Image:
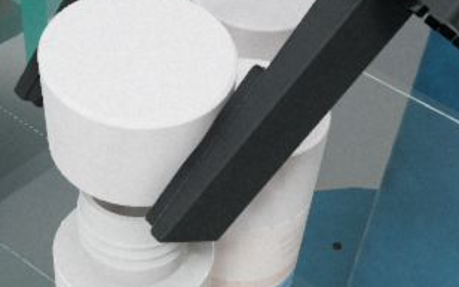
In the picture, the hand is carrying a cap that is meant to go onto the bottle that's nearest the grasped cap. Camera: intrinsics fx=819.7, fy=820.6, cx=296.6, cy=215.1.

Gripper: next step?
Swing the cap's top 8° farther from the camera, pivoting on its bottom. Move the cap 0.49 cm closer to the camera. Then push it straight on.
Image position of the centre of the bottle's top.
[136, 180]
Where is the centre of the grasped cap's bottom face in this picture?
[139, 135]
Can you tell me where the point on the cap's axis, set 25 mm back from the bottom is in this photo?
[140, 56]
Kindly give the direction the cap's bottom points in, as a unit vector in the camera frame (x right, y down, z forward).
[-0.16, 0.57, 0.80]
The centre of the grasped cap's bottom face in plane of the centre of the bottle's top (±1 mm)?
no
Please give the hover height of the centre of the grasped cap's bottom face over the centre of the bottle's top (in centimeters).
0.96 cm
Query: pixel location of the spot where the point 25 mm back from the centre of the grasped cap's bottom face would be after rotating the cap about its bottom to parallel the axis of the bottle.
[141, 45]
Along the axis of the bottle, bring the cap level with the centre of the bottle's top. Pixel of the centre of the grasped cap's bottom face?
[138, 166]
